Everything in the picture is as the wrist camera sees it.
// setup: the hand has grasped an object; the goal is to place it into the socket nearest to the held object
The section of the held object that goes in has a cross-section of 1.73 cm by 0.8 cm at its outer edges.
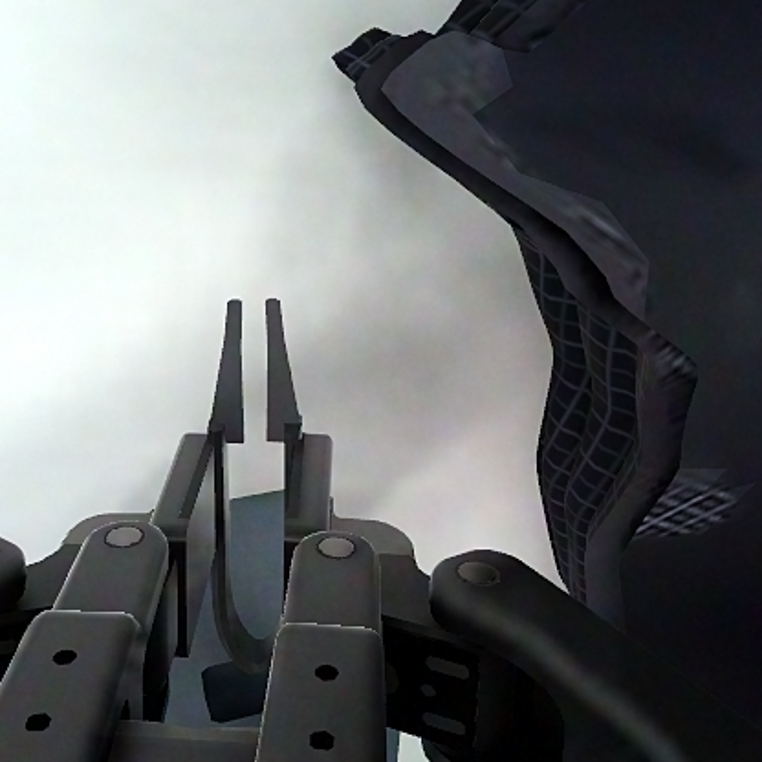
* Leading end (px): (258, 662)
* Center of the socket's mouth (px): (258, 683)
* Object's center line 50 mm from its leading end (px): (255, 438)
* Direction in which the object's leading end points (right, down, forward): [0.00, 0.96, 0.27]
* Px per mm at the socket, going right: 4.9
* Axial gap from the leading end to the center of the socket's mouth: 6.3 mm
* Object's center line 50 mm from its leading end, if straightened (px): (257, 463)
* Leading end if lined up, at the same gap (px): (258, 661)
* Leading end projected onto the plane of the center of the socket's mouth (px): (258, 684)
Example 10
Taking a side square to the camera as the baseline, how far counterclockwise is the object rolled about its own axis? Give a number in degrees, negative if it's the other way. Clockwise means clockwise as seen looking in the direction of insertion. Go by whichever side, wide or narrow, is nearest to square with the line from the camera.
-6
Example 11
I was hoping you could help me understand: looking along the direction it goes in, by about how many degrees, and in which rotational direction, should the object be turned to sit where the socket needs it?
20° counterclockwise
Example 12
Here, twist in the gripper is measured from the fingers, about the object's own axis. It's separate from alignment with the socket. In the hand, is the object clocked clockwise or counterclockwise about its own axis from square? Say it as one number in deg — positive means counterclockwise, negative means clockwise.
-1
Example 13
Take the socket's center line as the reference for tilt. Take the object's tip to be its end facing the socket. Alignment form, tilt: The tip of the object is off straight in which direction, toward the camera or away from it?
The tip is off straight by 9° toward the camera.
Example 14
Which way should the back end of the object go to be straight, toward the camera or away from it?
Toward the camera, by 9°.
